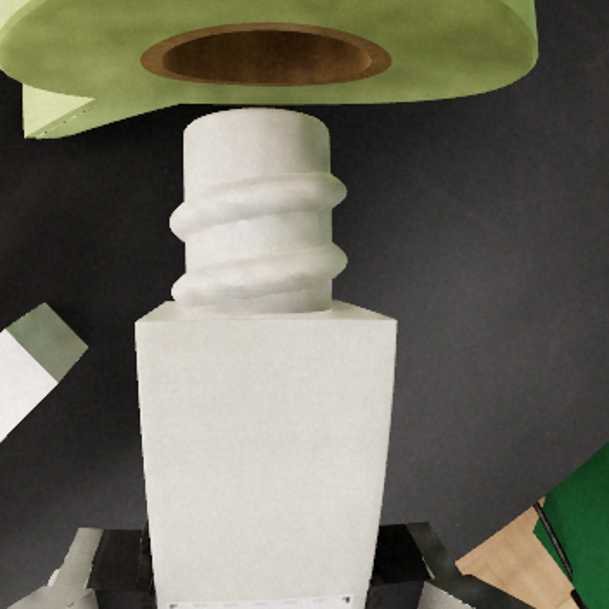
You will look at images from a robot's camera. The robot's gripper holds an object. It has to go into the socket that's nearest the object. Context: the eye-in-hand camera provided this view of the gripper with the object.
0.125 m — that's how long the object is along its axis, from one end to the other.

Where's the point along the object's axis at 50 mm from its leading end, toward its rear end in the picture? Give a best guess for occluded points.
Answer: (258, 467)

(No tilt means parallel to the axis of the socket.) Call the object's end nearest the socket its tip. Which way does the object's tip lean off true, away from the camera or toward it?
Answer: Away

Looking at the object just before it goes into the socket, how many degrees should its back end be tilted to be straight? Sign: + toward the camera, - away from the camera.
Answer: -8°

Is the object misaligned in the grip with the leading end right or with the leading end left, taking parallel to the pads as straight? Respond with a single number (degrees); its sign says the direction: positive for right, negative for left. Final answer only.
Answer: 0

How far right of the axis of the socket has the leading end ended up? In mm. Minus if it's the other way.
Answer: -1.5

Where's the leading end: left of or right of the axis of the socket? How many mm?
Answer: Left, 1.5 mm

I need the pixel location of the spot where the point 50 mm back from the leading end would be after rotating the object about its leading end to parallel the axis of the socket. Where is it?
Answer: (255, 446)

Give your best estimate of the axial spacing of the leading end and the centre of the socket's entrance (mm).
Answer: 9.9 mm

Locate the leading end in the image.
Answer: (256, 127)

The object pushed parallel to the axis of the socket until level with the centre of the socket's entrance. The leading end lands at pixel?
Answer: (254, 62)

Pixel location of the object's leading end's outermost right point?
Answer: (328, 128)

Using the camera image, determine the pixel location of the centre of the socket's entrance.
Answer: (266, 61)

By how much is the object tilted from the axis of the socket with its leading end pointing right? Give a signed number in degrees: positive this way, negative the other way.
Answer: -1

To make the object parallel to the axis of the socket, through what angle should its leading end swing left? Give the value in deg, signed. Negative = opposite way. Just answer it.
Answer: -1
